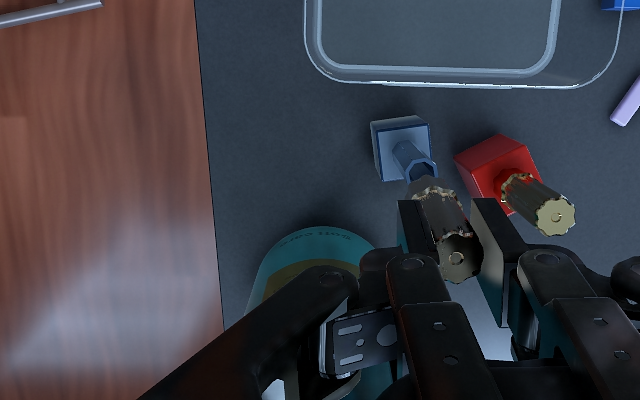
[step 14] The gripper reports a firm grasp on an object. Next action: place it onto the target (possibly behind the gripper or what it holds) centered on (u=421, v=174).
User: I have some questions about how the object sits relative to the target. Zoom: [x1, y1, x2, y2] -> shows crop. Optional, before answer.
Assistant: [360, 140, 480, 260]
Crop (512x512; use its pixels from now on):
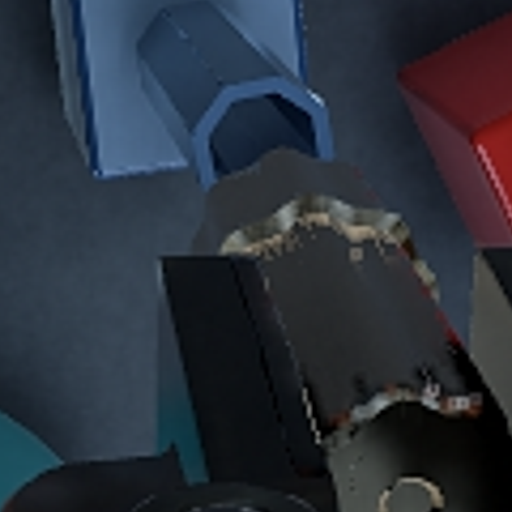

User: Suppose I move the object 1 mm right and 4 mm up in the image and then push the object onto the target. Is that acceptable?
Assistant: No. Tilt the object's rear end 5° up in the image, pivoting on its leading end. Then make that move, and slide it straight on.

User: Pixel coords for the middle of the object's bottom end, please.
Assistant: [289, 242]

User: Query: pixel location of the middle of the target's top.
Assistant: [262, 146]

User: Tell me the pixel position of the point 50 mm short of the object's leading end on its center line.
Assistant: [401, 486]

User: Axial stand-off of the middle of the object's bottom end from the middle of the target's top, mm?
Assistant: Unclear when looking along the axis: roughly 11 to 35 mm. A side view would help.

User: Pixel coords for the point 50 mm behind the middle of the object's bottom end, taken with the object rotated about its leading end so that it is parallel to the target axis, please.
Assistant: [419, 429]

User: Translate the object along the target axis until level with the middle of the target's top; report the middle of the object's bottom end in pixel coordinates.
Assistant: [250, 186]

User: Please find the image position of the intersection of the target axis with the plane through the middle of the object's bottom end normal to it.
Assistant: [303, 198]
